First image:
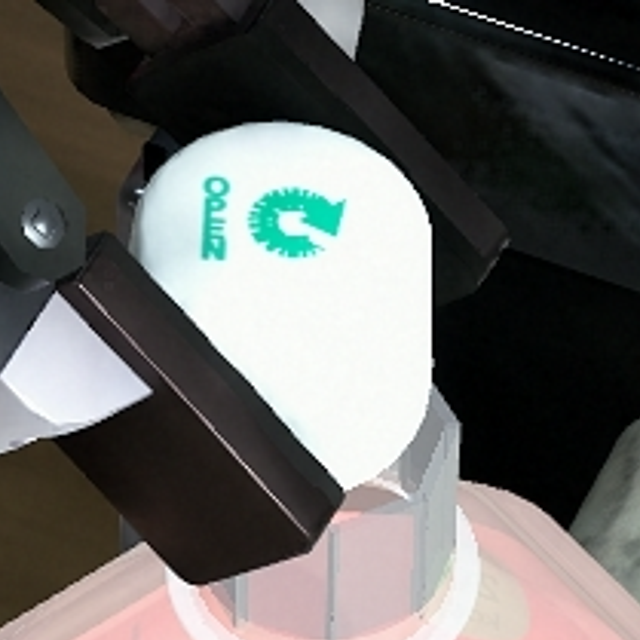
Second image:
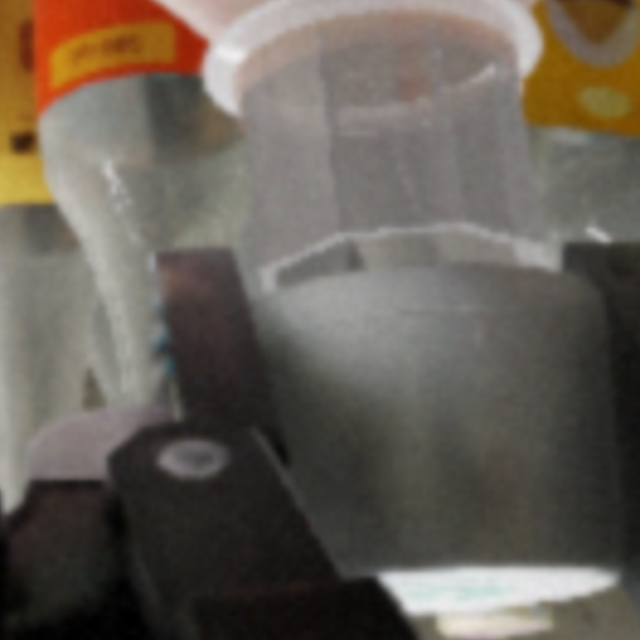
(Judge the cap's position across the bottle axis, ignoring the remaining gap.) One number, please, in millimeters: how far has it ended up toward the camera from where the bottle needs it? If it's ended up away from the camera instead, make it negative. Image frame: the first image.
-2 mm
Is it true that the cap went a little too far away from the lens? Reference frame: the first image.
Yes
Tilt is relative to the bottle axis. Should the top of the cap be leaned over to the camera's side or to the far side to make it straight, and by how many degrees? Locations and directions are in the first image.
To the far side, 2 degrees.
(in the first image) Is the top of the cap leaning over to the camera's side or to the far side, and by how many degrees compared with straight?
To the camera's side, 2 degrees.
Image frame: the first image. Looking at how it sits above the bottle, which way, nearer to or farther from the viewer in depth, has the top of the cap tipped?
Toward the viewer
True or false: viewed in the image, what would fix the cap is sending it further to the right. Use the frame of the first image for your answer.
True
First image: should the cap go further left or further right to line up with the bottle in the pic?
further right
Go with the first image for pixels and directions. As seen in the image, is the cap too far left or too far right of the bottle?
Too far left
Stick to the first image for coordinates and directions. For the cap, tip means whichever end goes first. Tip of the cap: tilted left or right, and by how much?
Left by 3°
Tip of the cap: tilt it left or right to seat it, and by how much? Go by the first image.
Right by 3°
